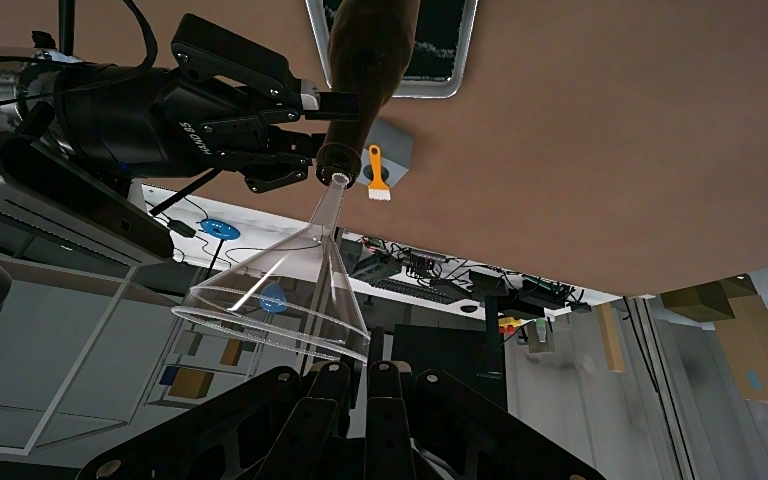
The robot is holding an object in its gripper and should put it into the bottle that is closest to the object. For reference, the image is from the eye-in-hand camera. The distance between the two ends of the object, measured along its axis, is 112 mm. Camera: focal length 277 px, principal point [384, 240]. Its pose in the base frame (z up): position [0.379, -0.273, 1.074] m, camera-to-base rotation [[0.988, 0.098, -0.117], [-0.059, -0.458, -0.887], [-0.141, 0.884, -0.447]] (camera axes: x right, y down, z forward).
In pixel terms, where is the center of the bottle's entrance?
[335, 177]
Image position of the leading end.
[340, 178]
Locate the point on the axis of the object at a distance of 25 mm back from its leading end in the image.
[329, 207]
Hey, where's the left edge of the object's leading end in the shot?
[332, 175]
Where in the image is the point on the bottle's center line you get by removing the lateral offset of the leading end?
[334, 179]
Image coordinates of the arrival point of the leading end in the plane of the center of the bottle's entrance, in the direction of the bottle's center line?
[341, 176]
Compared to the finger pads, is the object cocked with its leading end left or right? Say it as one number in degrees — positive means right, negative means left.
+12
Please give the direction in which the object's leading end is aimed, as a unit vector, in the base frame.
[0.08, -0.03, -1.00]
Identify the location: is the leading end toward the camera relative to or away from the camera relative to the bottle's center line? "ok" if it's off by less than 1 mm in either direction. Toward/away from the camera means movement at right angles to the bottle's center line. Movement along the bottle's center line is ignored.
toward
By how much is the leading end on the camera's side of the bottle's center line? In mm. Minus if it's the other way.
+3.5
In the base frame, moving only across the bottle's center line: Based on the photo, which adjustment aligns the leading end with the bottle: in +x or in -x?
-x
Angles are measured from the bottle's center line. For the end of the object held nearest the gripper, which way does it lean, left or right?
left
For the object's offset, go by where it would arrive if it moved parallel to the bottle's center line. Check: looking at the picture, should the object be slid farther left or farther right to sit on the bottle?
Farther left
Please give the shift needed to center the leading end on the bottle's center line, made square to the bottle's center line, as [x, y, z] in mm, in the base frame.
[-4.9, -1.9, 0.0]
